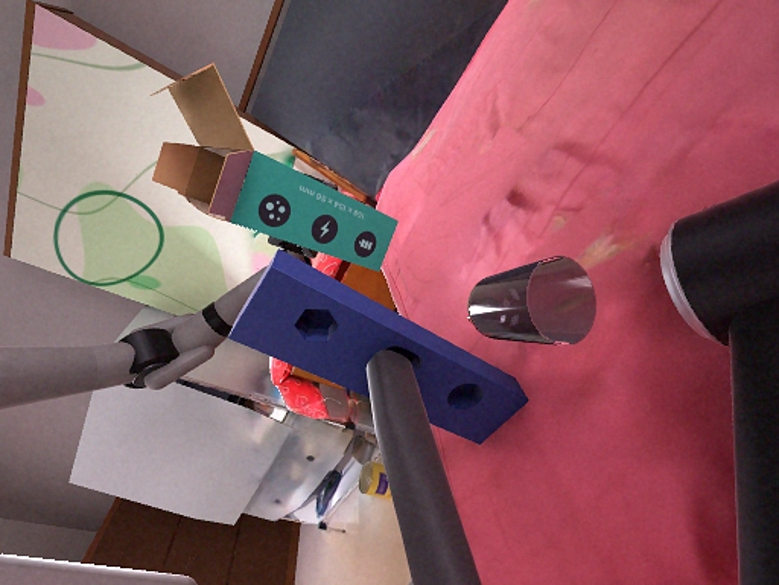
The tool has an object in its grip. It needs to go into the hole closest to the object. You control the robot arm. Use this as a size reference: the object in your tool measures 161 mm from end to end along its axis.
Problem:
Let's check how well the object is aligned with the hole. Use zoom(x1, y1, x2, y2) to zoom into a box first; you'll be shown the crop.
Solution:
zoom(260, 280, 480, 500)
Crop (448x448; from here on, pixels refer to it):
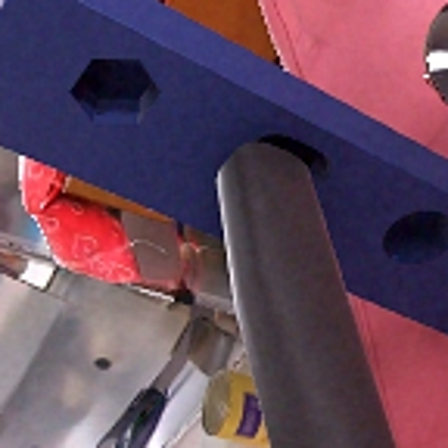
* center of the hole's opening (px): [282, 172]
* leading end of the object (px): [263, 175]
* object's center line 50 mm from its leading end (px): [293, 317]
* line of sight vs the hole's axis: 42°
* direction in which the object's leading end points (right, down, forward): [-0.14, -0.44, 0.89]
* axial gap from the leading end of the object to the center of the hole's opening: 3.6 mm
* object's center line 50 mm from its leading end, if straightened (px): [288, 326]
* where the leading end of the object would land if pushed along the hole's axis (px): [261, 167]

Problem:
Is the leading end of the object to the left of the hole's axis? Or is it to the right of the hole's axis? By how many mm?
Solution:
left, 5.5 mm

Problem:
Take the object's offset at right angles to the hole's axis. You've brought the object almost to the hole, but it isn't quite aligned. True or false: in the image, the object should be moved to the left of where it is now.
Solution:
False

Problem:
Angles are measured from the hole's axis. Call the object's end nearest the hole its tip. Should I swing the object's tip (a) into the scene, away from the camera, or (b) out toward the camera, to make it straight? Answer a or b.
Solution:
b

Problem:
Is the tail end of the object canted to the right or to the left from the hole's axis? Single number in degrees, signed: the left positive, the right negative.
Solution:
-2

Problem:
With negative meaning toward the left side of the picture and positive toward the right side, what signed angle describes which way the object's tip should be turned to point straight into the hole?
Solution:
+2°
